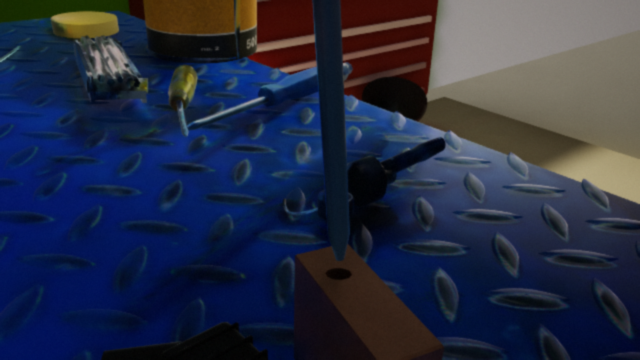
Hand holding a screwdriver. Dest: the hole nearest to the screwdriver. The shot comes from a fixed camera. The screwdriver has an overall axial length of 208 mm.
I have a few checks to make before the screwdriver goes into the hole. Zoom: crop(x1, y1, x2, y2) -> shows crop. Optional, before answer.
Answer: crop(280, 180, 420, 320)
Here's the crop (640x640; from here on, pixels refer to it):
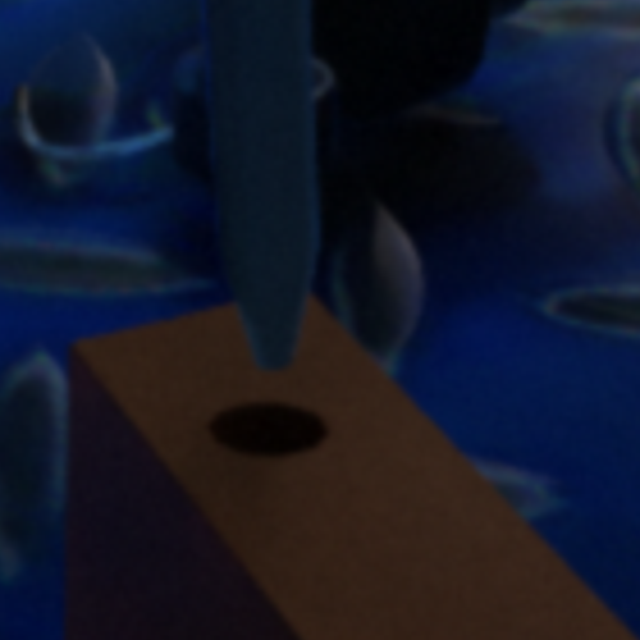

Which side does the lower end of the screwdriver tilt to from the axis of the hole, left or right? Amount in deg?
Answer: 6° right

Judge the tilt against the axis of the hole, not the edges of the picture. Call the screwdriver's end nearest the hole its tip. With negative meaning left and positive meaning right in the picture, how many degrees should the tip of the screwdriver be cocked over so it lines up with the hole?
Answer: -6°
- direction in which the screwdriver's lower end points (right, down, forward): [0.08, 0.86, 0.51]
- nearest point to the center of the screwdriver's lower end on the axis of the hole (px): (271, 362)
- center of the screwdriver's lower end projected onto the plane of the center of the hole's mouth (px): (271, 429)
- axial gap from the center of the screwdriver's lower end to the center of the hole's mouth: 0.0050 m
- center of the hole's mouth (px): (268, 429)
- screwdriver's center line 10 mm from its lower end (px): (265, 228)
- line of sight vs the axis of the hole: 54°

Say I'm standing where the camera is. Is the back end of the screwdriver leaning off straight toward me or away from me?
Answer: Toward

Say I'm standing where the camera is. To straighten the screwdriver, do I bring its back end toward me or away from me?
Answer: Away
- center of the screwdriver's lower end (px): (275, 362)
